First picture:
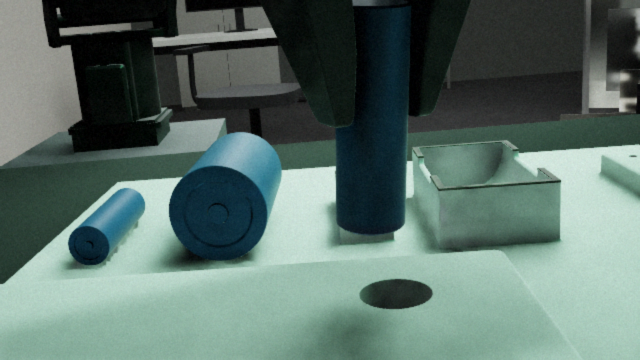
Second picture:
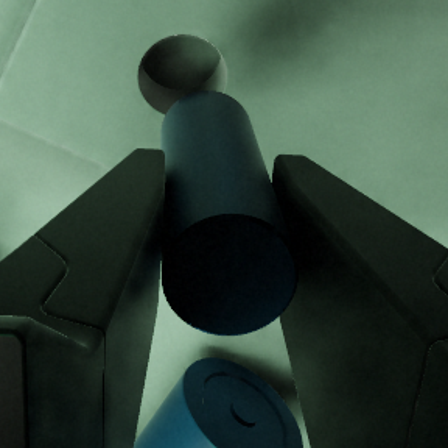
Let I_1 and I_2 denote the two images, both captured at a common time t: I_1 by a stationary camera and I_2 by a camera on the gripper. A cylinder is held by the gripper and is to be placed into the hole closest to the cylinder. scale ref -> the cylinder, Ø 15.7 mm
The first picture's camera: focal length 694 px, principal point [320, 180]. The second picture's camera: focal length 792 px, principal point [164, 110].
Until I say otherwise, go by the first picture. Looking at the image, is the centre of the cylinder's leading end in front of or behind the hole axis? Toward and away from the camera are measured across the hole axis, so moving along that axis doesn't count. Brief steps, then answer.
The first picture: leading end at [370, 222], hole at [395, 293]
The second picture: leading end at [206, 133], hole at [182, 77]
Let g be the gap along the axis, d the offset away from the first picture's camera, and s the offset to the right in the first picture
s ≈ -4.9 mm
In the first picture it looks 16.1 mm out along the axis: 0.91 g + 0.4 d + 0.01 s = 16.1
In the second picture it looks 3.2 mm across the axis (right is positive): -0.6 d - 0.8 s = 3.2
Solving: g = 17.2 mm, d = 1.2 mm
Answer: Behind
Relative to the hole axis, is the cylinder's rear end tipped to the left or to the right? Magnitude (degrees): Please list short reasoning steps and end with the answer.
Leading end at [370, 222]
30 mm back along its center line: [371, 93]
If it were straight, that would be at [363, 91]
The difference has a component of 8.8 px to the right
At about 4.64 px/mm, that's 8.8 / 4.64 = 1.9 mm
Its rear end leans asin(1.9 / 30) = 4° that way, so its leading end points to the left
Answer: 4° right
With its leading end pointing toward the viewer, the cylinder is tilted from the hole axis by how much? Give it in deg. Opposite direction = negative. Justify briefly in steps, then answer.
If it were straight, the cylinder would be seen about 72° from end-on
It's seen about 67° from end-on
Its rear end leans 72 - 67 = 5° toward the viewer, so its leading end points away from the viewer
Answer: -5
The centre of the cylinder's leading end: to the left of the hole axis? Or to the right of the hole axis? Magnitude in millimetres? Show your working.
Leading end at [370, 222], hole at [395, 293]
Gap along the axis ≈ 17.1 mm
Pushed straight in, it lands at [374, 291]
Its miss has a component of 20.9 px to the left
Scale that way ≈ 4.29 px/mm
Offset = 20.9 / 4.29 = 4.9 mm
Answer: 4.9 mm left
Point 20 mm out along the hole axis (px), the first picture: [391, 210]
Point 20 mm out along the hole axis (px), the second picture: [186, 121]
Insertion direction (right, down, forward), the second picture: [-0.01, -0.41, 0.91]
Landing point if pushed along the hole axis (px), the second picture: [200, 94]
